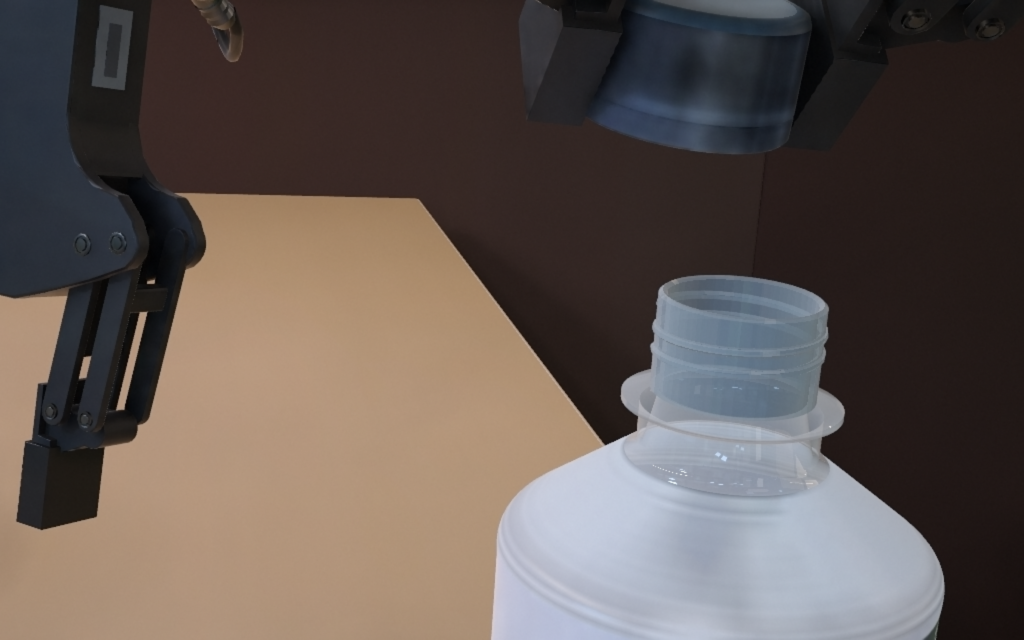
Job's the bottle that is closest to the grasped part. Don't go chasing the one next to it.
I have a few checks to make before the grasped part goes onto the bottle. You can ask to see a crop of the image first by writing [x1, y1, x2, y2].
[280, 0, 840, 560]
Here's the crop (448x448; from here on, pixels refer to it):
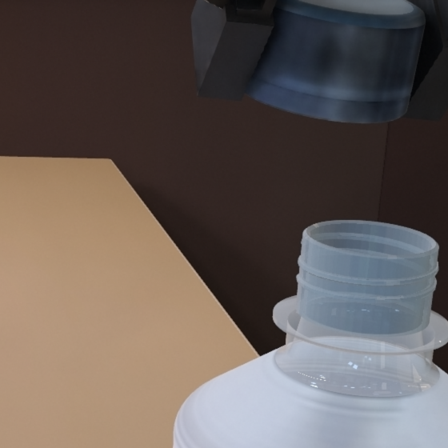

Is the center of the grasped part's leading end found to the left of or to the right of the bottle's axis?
left

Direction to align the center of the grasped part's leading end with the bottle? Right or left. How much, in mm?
right, 11.6 mm

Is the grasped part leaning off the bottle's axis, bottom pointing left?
yes

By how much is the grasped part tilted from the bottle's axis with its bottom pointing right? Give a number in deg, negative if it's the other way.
-6

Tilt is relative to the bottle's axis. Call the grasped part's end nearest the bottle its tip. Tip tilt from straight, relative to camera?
7° away from the camera.
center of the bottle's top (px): (370,236)
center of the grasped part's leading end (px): (319,95)
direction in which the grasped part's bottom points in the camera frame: [-0.15, 0.91, 0.40]
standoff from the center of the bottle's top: 25.0 mm
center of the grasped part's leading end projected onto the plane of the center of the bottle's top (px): (306,232)
